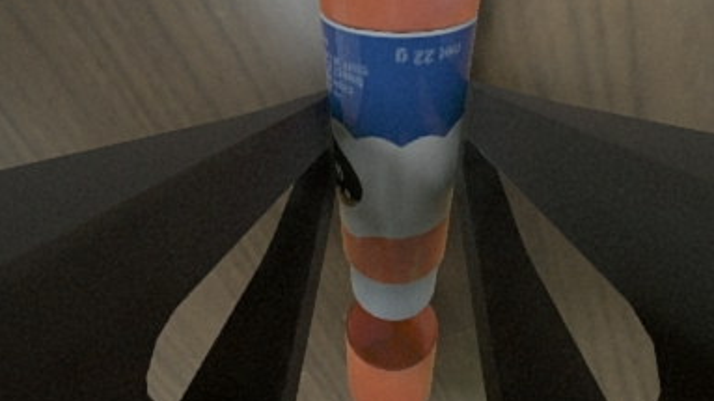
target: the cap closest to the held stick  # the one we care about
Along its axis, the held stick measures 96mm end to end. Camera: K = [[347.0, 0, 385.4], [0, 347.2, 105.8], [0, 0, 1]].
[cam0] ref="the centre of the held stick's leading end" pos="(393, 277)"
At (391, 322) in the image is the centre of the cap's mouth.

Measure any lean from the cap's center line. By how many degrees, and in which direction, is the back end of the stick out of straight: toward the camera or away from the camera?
11°, toward the camera
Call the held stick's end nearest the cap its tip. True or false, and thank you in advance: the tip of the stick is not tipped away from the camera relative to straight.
False
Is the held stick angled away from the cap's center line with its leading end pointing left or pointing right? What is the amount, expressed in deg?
0°
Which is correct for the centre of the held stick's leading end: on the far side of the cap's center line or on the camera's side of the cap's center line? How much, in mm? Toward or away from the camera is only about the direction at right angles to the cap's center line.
far side, 3.4 mm
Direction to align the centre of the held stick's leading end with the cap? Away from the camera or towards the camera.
towards
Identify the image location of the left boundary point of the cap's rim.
(348, 319)
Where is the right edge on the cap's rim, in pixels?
(434, 324)
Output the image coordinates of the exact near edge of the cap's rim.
(390, 367)
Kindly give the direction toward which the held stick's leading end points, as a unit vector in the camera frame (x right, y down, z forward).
[0.00, 0.85, 0.53]
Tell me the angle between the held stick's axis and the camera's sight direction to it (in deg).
32°
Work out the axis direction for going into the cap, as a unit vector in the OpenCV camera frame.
[-0.02, 0.94, 0.35]
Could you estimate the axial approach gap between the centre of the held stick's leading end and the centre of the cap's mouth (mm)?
13.9 mm
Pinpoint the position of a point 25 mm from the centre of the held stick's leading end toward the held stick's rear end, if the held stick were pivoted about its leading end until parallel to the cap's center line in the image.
(395, 205)
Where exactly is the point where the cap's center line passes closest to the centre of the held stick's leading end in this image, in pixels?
(392, 286)
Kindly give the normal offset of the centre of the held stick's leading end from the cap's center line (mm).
3.4 mm
